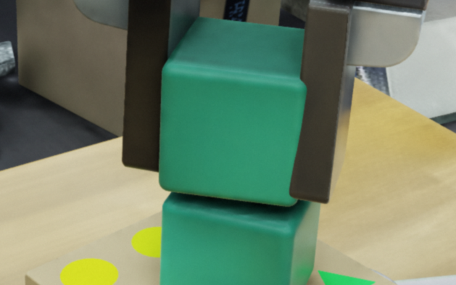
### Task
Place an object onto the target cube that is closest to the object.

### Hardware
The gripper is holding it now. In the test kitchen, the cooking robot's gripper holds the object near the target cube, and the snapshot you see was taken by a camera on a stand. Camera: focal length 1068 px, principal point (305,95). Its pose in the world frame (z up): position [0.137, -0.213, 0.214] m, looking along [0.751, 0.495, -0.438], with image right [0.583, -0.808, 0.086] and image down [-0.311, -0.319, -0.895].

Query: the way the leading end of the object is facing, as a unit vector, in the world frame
[-0.01, 0.00, -1.00]

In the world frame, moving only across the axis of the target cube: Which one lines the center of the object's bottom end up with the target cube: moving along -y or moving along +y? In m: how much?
-y, 0.0016 m

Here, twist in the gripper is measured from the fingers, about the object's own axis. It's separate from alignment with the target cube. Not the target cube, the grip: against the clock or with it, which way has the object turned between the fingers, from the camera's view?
against

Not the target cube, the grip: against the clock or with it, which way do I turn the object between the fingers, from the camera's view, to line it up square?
with

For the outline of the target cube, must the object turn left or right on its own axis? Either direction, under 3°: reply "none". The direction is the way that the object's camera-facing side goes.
Left

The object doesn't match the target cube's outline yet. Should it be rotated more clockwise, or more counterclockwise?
It should be rotated more clockwise.

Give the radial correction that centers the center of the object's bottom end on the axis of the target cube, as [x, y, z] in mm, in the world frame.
[1.0, -1.6, 0.0]

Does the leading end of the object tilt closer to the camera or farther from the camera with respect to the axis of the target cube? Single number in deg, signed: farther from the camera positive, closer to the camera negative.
0

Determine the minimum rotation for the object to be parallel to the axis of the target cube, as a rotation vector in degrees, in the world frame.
[0, 0, 0]

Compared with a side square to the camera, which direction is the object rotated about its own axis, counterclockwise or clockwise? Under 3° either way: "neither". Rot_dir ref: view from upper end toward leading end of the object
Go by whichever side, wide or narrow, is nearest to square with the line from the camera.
Clockwise

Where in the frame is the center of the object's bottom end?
(237,168)

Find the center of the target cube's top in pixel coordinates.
(246,182)

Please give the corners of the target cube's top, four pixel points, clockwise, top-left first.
(206,140), (325,165), (292,230), (160,201)

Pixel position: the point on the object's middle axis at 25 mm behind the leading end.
(245,48)

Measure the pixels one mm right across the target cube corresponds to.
5.2

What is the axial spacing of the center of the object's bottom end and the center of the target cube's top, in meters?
0.0029 m

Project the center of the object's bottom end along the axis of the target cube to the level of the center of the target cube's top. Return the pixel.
(236,181)

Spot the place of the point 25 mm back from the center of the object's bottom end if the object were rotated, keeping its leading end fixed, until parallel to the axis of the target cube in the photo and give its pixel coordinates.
(245,49)

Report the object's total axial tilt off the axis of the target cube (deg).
0°

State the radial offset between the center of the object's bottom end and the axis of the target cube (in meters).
0.0019 m
